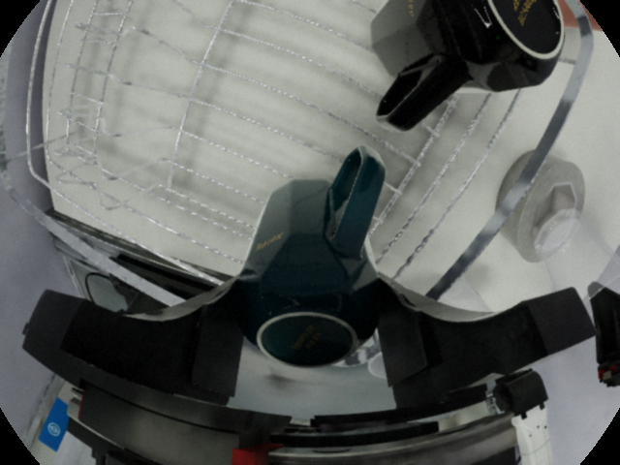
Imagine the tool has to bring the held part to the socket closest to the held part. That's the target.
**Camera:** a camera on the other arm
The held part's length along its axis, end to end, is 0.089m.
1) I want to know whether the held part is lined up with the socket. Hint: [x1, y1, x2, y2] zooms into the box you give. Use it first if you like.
[460, 180, 620, 340]
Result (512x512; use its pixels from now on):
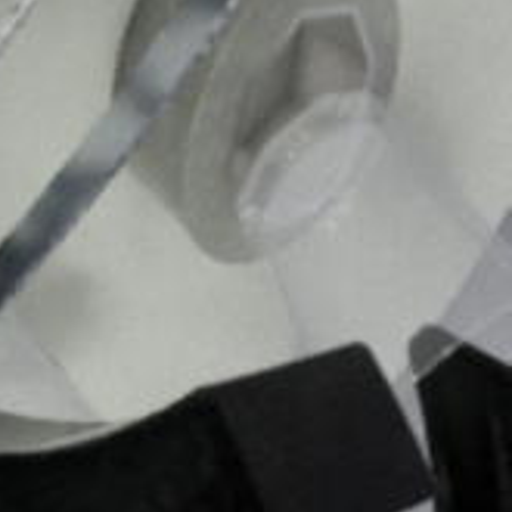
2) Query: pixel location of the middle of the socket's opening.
[306, 116]
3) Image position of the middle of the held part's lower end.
[307, 166]
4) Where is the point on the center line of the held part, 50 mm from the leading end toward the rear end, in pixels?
[383, 285]
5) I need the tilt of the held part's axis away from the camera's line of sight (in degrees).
63 degrees
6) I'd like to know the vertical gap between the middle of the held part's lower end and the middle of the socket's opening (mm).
17 mm
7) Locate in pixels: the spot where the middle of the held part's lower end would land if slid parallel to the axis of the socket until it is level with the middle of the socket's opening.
[277, 140]
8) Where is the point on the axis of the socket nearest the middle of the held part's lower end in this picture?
[336, 140]
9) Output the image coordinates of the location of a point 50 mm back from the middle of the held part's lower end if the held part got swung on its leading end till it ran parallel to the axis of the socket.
[403, 257]
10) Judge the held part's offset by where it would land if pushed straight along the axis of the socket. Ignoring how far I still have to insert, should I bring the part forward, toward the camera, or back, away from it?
I should bring it back.
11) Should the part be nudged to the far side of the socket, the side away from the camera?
Yes
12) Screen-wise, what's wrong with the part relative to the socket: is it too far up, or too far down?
It's too far down on the screen.
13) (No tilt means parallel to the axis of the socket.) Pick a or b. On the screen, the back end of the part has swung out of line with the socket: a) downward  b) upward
a
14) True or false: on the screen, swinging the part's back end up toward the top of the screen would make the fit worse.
False
